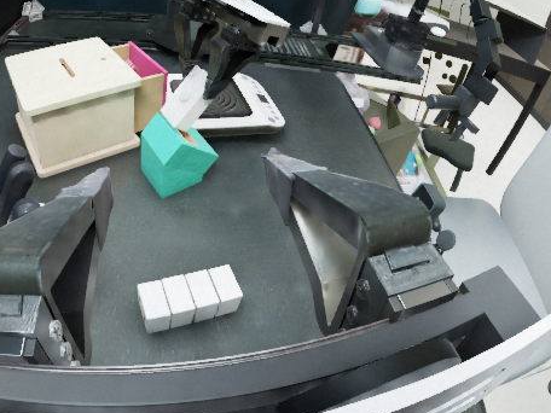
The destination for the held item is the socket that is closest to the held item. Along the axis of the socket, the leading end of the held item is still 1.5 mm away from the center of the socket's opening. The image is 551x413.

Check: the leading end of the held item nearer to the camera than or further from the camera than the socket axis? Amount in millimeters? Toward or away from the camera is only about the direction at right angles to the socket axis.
Can't tell exactly from this view: somewhere between 17.0 mm nearer and 6.0 mm further. I'd look again from closer, or from another side.
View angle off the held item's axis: 76°
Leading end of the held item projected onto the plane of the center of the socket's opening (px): [171, 122]

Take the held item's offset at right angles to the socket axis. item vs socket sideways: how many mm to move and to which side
19.9 mm, right
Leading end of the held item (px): [172, 121]
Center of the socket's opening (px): [184, 133]
